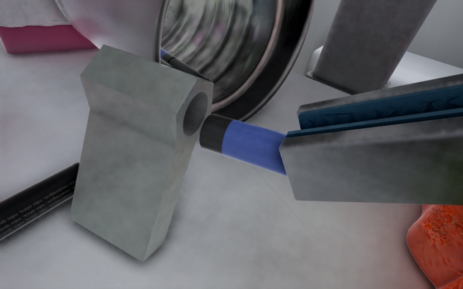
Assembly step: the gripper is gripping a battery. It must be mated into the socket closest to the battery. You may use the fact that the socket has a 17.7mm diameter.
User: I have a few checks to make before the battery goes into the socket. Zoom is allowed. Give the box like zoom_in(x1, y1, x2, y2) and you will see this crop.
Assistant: zoom_in(150, 10, 320, 180)
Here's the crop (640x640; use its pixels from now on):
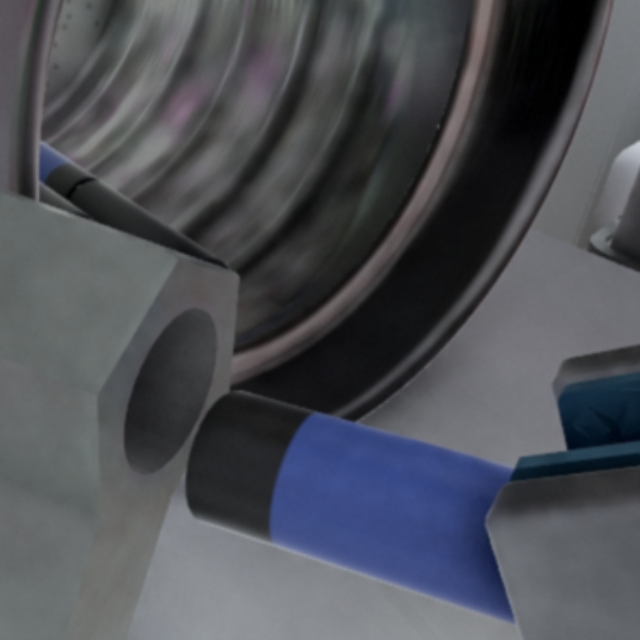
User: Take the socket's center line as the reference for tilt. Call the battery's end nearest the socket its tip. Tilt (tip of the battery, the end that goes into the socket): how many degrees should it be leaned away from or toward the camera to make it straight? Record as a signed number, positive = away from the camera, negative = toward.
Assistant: -2.8°
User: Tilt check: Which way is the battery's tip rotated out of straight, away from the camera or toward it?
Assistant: The tip is rotated 2.8° away from the camera.
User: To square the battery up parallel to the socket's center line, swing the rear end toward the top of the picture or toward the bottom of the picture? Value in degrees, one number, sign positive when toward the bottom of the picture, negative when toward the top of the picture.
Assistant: 5.2
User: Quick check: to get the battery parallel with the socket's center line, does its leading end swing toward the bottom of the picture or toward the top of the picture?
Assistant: up
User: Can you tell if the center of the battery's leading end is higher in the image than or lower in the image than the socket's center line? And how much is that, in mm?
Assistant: 4.3 mm lower
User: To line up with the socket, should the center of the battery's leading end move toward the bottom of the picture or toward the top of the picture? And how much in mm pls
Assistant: 4.3 mm up
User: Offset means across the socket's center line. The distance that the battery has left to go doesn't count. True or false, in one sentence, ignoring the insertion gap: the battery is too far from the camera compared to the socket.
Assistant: True, it is too far from the camera.
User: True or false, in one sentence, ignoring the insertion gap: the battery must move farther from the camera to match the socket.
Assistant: False, it must not move farther from the camera.
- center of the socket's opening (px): [173, 392]
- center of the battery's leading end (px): [205, 451]
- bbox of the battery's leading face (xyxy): [172, 388, 234, 513]
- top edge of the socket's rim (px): [206, 310]
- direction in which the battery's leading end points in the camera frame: [-0.91, -0.29, 0.28]
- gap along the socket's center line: 4.0 mm
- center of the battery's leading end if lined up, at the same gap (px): [207, 406]
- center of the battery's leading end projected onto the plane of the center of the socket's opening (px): [172, 438]
